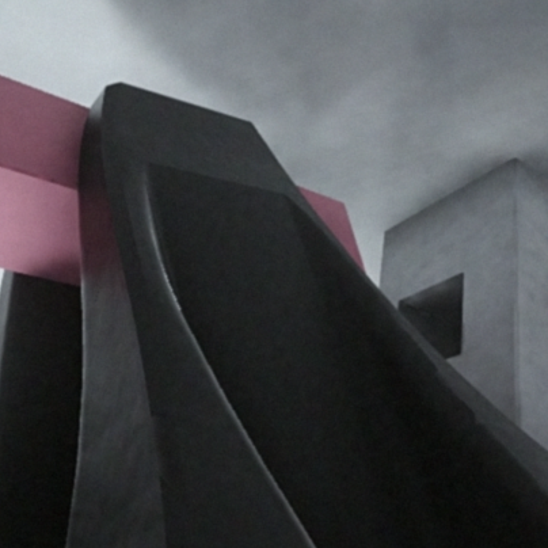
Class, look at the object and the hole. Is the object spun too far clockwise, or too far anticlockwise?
anticlockwise
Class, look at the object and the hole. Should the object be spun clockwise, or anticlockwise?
clockwise
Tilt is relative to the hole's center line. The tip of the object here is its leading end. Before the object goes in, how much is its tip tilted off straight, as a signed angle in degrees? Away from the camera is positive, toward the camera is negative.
+10°
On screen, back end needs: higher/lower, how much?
Higher, 6°
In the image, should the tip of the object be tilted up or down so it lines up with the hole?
down
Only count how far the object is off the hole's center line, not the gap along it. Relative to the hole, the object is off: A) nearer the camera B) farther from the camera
A
